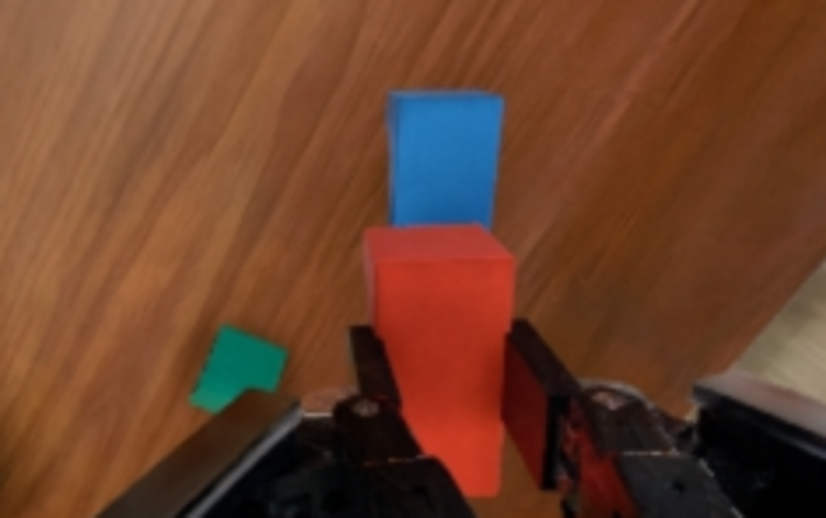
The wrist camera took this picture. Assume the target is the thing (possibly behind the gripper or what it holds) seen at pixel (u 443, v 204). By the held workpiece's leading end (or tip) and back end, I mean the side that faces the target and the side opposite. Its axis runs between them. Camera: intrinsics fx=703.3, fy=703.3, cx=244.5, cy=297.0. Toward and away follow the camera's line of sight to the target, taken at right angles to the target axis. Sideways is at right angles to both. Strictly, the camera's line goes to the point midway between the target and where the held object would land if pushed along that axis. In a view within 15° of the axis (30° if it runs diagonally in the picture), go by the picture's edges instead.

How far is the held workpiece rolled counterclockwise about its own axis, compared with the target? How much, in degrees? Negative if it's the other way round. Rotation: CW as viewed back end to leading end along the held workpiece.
2
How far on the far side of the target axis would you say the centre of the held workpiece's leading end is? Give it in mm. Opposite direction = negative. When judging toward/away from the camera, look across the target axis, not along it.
18.7
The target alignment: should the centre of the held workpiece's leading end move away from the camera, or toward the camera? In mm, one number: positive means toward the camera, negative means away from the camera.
18.7
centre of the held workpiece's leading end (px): (419, 334)
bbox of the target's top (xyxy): [388, 95, 505, 302]
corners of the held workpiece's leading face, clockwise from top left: (362, 226), (482, 221), (470, 432), (363, 434)
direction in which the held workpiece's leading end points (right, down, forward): [0.06, -0.35, 0.93]
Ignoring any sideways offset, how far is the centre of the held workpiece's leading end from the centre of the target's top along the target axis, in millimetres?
Unclear from this far: roughly 16 to 39 mm. A closer look would settle it.
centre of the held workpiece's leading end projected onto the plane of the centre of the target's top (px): (403, 295)
